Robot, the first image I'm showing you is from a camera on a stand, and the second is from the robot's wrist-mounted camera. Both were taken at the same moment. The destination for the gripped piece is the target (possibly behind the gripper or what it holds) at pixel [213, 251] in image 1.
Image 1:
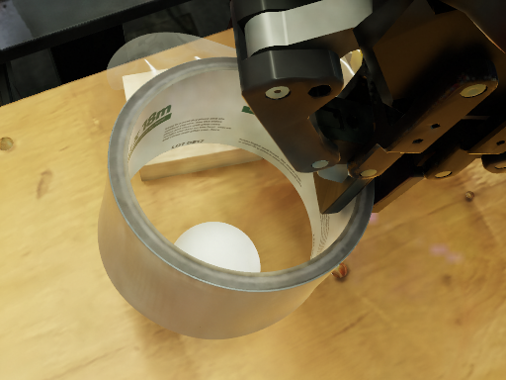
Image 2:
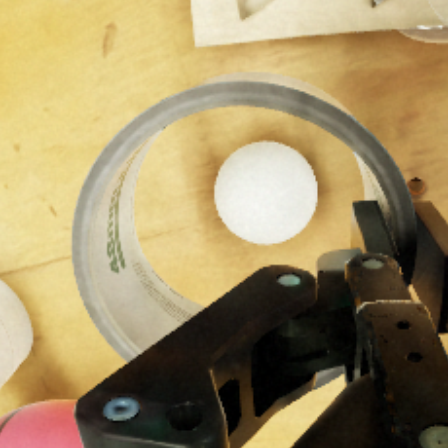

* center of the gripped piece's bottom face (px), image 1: (215, 226)
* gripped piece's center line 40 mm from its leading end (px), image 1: (238, 173)
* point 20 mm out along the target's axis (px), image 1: (213, 230)
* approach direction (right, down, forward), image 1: [-0.04, 0.46, 0.89]
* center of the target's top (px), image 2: (253, 206)
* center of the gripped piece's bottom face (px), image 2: (246, 206)
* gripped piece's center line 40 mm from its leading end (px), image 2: (238, 245)
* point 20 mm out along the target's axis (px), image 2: (238, 224)
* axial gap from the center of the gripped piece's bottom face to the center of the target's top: 14 mm
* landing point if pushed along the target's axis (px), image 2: (256, 195)
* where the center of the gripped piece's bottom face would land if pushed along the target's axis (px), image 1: (215, 240)
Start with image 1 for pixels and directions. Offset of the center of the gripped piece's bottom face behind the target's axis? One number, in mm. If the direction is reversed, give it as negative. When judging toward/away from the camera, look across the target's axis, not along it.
5
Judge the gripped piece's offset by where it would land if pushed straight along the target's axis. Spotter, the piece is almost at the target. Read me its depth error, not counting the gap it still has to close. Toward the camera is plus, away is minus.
-5 mm
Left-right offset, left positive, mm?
-1 mm
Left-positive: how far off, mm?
-1 mm
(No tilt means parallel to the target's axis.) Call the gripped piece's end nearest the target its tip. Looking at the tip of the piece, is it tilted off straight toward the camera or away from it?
Toward
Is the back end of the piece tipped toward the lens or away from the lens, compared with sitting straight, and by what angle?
Away from the lens, 3°
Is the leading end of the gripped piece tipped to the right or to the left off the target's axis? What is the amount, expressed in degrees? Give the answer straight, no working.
left, 12°
